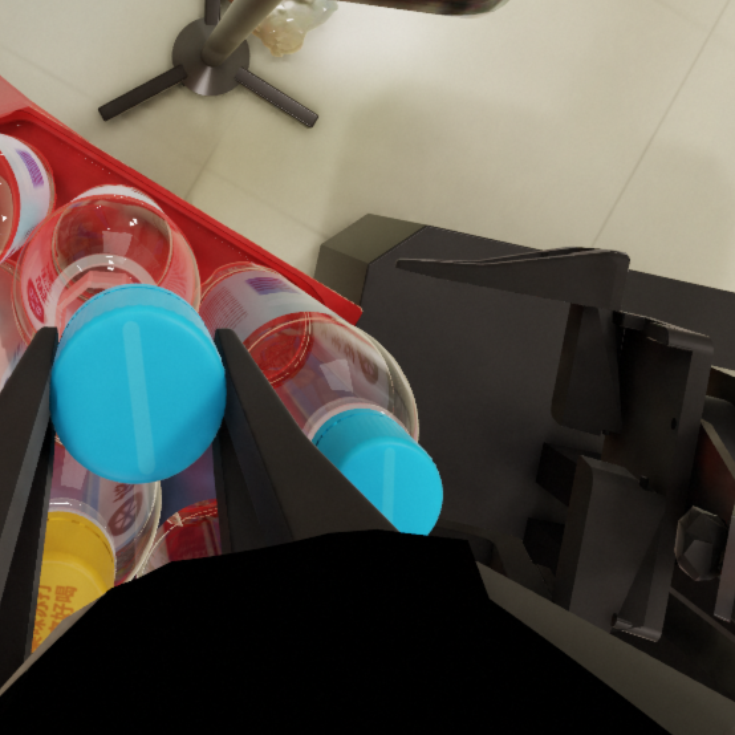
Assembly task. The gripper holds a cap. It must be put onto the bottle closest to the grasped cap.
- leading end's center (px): (135, 362)
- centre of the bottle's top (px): (102, 329)
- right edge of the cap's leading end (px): (213, 360)
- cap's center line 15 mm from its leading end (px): (138, 387)
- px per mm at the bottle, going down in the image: 4.2

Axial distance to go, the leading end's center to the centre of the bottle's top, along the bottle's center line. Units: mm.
Can't tell exactly when looking along the axis: probably 25 to 43 mm. A side view would settle it.
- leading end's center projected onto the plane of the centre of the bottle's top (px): (132, 319)
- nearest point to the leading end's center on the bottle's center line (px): (96, 375)

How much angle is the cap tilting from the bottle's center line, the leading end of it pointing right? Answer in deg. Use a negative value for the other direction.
-0.5

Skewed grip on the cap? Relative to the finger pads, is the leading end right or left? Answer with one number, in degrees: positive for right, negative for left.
0.0

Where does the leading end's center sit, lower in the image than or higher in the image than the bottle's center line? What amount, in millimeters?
2 mm higher

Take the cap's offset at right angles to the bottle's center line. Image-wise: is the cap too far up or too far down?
Too far up
